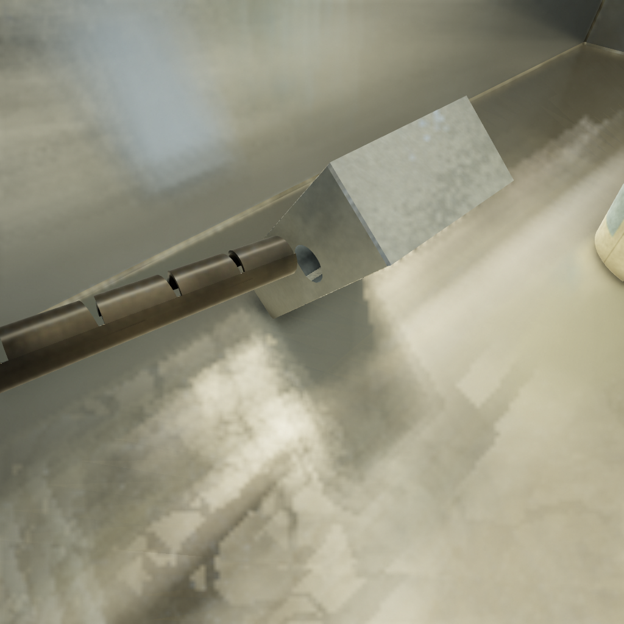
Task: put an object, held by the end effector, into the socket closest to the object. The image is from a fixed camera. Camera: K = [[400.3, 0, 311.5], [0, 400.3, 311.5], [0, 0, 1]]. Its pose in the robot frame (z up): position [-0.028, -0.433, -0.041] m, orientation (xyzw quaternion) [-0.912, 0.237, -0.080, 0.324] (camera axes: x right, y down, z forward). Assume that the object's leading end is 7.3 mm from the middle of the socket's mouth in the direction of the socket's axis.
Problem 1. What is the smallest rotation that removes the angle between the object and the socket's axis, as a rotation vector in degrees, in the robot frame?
[2, -11, 1]

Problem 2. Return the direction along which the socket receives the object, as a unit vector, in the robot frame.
[0.98, 0.21, 0.00]

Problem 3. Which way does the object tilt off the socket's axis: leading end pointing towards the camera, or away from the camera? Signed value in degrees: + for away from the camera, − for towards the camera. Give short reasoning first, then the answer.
If it were straight, the object would be seen about 65° from end-on
It's seen about 58° from end-on
Its tail end leans 65 - 58 = 7° towards the camera, so its leading end points away from the camera
Answer: 7

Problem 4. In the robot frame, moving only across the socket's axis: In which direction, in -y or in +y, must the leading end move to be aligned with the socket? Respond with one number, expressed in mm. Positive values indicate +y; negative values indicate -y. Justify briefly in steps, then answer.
Move down in the image ≈ 5.4 mm, along [0.16, -0.75, -0.64]
Move away from the camera ≈ 5.4 mm, along [-0.13, 0.63, -0.77]
y: 5.4 × -0.75 + 5.4 × 0.63 = -0.6 mm
Answer: -0.6

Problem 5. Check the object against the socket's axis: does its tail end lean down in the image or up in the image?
up

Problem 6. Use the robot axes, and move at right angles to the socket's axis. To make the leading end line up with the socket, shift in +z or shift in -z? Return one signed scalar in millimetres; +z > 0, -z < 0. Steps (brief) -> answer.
Move down in the image ≈ 5.4 mm, along [0.16, -0.75, -0.64]
Move away from the camera ≈ 5.4 mm, along [-0.13, 0.63, -0.77]
z: 5.4 × -0.64 + 5.4 × -0.77 = -7.6 mm
Answer: -7.6

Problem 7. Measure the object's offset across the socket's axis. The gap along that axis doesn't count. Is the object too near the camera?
Yes

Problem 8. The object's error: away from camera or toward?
Toward the camera.

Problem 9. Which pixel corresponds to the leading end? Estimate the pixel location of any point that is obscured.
[284, 254]

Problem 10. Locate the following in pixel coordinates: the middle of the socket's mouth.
[308, 264]

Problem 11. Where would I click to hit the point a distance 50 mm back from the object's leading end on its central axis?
[76, 331]

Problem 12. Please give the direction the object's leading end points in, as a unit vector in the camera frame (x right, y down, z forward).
[0.75, -0.37, 0.54]

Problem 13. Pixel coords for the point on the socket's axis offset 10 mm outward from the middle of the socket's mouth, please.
[280, 281]

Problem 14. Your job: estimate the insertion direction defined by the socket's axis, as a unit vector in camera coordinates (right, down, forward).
[0.75, -0.51, 0.41]

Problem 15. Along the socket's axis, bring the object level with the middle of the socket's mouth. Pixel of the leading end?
[306, 242]
